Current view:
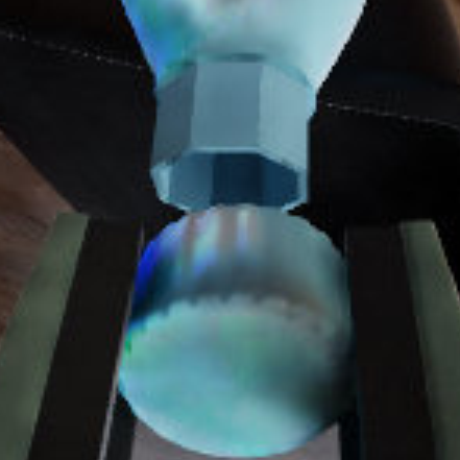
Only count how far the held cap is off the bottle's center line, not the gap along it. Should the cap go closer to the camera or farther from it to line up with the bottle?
Farther

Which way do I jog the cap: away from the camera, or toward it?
away

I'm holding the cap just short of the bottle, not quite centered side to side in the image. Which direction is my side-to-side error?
Rightward.

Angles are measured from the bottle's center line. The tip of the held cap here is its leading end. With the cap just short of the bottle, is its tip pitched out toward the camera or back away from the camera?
Back away from the camera
